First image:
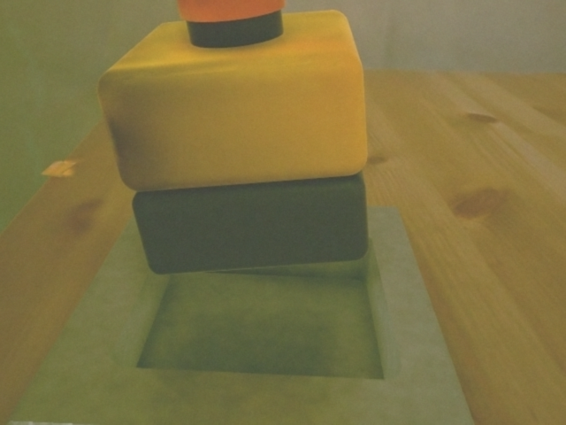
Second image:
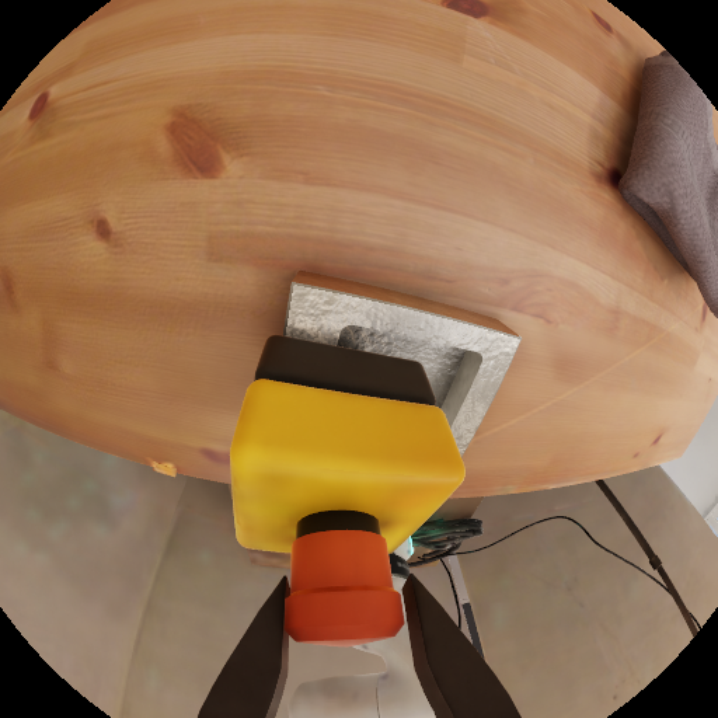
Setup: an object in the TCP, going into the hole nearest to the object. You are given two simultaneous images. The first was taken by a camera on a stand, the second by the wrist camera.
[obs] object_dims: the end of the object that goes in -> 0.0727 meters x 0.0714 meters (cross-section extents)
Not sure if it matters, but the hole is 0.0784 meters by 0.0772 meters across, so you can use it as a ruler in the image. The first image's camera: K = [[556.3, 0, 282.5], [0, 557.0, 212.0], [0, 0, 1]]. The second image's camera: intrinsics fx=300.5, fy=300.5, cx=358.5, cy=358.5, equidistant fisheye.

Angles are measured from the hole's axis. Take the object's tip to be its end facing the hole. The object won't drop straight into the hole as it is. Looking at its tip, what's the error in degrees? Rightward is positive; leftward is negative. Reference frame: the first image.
+8.6°

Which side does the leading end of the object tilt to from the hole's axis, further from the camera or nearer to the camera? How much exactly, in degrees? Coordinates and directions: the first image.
Further, 1.0°

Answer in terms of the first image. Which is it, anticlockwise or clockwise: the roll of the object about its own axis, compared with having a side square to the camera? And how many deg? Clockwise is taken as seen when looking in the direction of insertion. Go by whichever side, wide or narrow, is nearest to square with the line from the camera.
Clockwise, 8.2°

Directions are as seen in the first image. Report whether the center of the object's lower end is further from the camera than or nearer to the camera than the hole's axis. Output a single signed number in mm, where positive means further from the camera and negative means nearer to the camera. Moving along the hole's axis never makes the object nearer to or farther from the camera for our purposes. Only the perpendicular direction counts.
35

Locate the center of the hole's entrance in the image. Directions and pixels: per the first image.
(263, 287)

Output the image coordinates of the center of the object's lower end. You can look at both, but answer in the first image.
(265, 217)

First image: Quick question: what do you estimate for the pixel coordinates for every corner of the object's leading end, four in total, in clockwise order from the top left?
(191, 185), (353, 170), (368, 262), (149, 279)

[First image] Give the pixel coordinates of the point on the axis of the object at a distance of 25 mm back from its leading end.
(255, 155)

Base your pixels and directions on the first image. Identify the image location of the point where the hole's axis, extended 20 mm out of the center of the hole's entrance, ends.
(264, 232)

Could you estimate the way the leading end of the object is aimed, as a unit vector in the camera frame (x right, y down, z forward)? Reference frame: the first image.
[0.12, 0.88, 0.46]

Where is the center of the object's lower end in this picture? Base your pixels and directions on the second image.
(332, 403)

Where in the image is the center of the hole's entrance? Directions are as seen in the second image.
(397, 403)

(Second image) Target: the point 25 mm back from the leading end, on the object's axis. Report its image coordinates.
(332, 442)

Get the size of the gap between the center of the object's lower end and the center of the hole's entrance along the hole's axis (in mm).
7 mm

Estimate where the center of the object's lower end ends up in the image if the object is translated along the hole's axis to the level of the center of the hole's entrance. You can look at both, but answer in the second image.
(332, 395)

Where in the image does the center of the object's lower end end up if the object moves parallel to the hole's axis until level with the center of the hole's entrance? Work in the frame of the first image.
(265, 234)
